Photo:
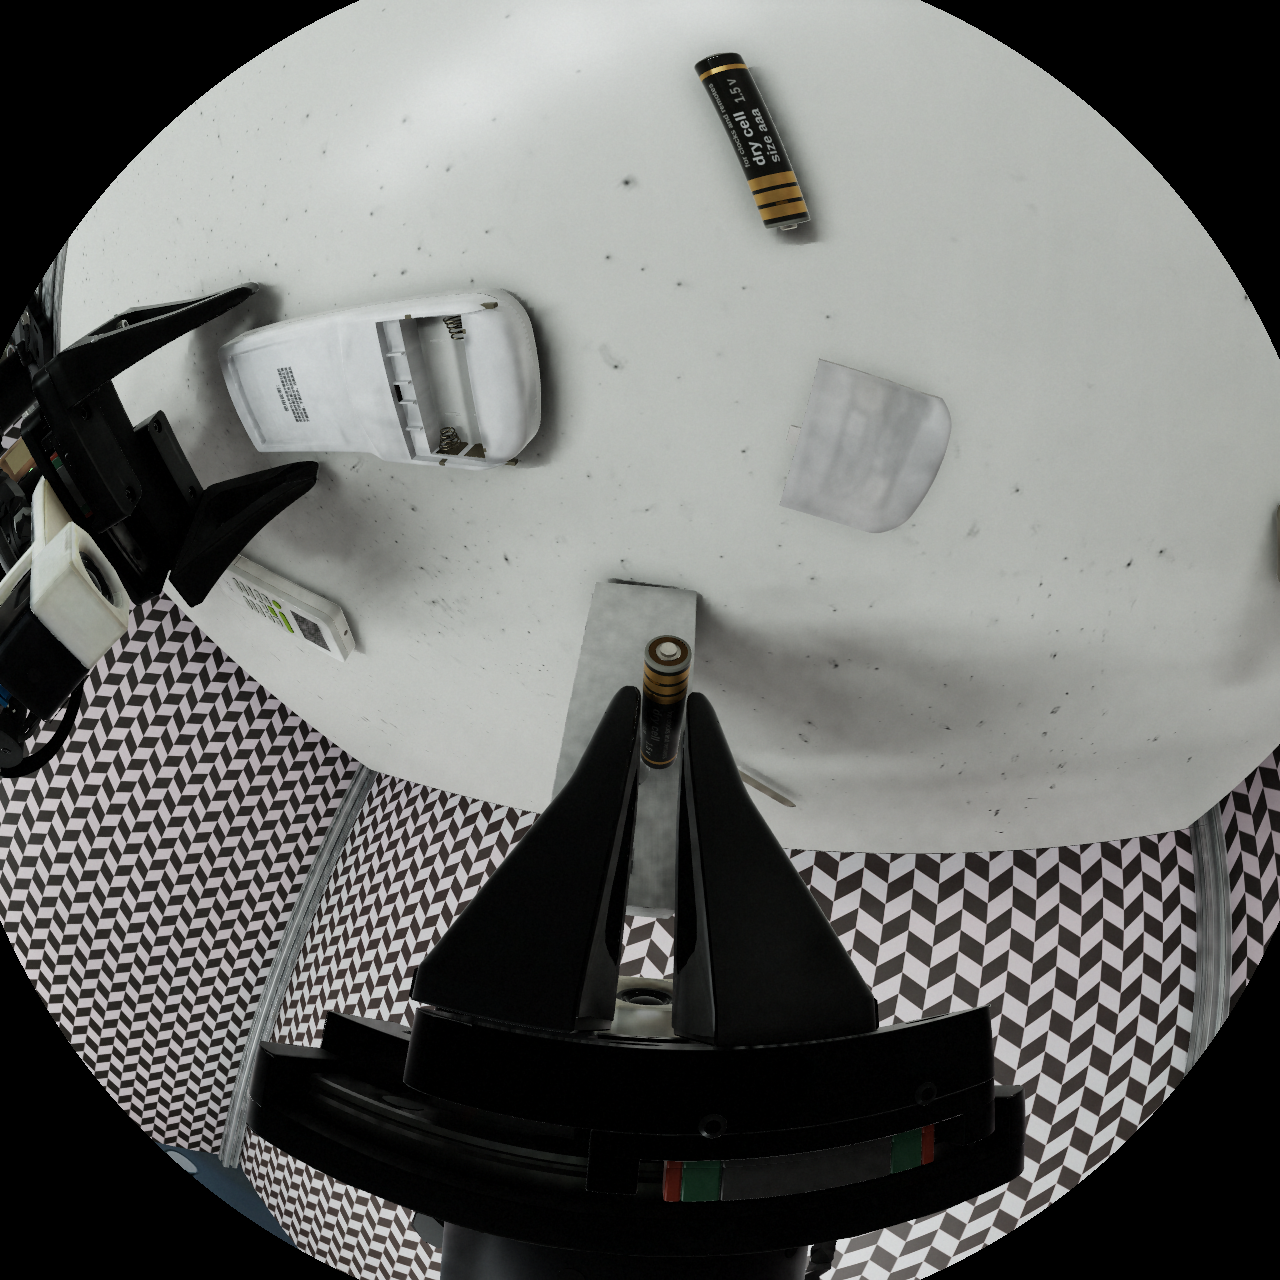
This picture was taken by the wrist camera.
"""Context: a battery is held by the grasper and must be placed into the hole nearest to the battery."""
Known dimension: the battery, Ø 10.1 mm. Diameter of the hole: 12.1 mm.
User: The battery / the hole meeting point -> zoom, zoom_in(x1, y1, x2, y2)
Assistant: zoom_in(550, 660, 730, 840)
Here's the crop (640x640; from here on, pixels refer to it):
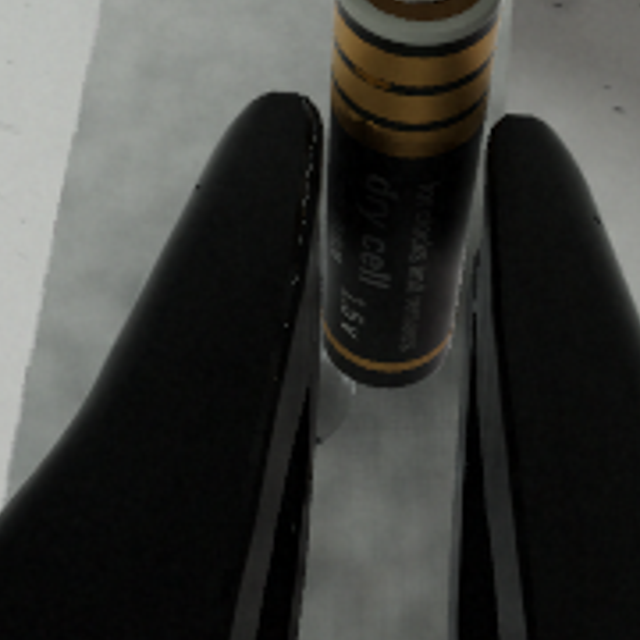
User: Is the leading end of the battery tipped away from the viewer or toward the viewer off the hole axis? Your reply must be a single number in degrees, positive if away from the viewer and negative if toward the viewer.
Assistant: -8
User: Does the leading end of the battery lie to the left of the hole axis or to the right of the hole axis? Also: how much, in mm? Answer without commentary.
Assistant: 8.2 mm right
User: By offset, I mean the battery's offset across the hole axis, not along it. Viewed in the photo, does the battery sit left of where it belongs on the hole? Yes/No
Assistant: No
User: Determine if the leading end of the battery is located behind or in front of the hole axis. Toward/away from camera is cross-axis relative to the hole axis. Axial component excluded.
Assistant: Behind
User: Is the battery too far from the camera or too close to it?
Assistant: Too far from the camera, by 2.2 mm.
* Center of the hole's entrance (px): (278, 384)
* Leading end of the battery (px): (385, 340)
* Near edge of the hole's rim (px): (272, 455)
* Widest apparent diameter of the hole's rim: 152 px
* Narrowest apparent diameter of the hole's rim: 139 px
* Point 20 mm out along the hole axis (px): (277, 280)
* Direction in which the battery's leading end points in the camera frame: [-0.02, 0.70, 0.71]
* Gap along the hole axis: 5.5 mm
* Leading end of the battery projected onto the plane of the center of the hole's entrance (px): (382, 366)
